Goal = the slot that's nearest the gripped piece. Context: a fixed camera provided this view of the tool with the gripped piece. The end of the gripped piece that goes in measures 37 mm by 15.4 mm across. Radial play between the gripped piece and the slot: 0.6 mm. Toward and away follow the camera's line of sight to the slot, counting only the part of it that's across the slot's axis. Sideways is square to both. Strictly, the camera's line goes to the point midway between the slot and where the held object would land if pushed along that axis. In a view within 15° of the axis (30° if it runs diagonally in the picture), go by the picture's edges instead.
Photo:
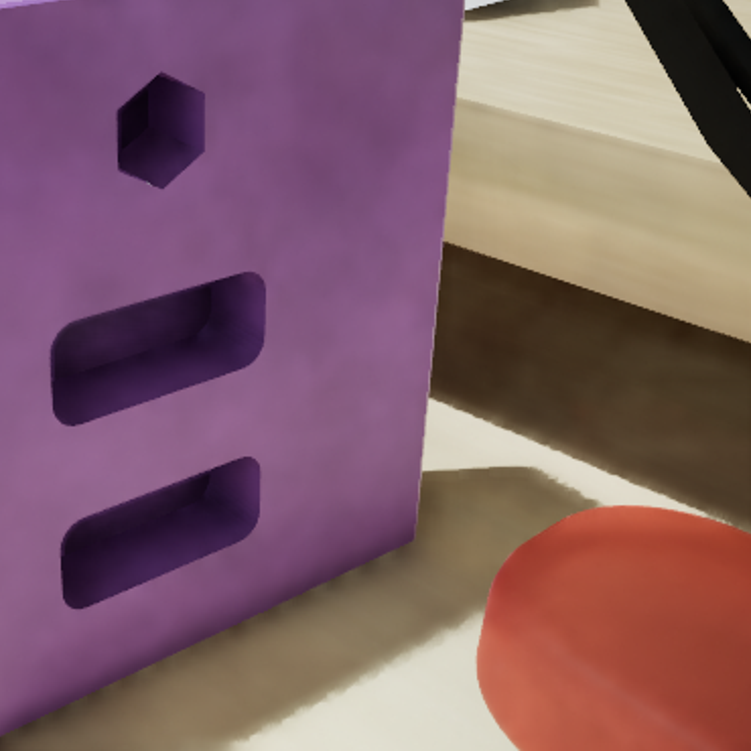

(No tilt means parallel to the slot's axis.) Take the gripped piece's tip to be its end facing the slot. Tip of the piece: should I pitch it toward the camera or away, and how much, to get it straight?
Away, 7°

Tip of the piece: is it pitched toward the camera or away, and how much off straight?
Toward, 7°

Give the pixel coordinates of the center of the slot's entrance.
(163, 346)

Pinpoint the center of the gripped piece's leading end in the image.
(525, 573)

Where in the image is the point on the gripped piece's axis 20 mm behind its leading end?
(686, 667)

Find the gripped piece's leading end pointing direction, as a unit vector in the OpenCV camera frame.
[-0.69, -0.38, 0.61]

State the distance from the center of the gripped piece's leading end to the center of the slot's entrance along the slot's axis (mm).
69.5 mm

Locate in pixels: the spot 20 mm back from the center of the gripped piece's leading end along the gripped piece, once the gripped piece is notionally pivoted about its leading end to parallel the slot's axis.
(675, 669)

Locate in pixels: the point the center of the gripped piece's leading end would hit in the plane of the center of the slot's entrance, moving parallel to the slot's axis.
(166, 345)
